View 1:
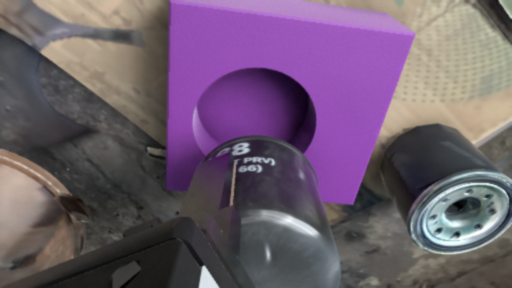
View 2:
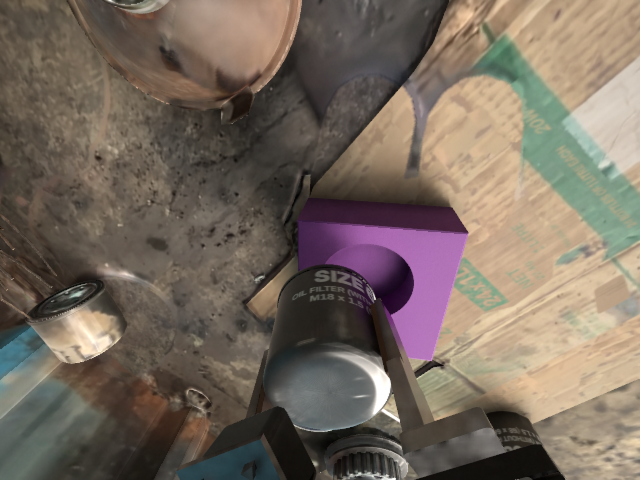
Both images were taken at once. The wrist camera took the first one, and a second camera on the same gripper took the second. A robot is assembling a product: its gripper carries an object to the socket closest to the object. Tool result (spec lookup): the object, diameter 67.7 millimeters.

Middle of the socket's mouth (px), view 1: (254, 126)
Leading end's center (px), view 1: (255, 190)
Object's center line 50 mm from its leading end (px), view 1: (256, 252)
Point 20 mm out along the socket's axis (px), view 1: (256, 145)
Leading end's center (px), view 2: (326, 304)
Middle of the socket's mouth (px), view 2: (365, 284)
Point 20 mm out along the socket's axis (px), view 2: (365, 301)
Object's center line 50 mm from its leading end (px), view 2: (328, 362)
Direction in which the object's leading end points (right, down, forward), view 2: [0.01, -0.43, 0.90]
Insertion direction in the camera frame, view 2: [0.14, -0.47, 0.87]
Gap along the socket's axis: 24.2 mm
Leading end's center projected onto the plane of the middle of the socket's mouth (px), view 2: (330, 284)
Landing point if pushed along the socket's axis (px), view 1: (253, 165)
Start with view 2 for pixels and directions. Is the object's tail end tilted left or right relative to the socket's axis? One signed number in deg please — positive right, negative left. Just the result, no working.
8
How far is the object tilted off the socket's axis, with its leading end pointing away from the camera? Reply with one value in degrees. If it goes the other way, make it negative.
3
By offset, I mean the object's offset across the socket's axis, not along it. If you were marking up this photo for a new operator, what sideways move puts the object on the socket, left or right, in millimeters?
Right, 26.4 mm
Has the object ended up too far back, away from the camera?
Yes
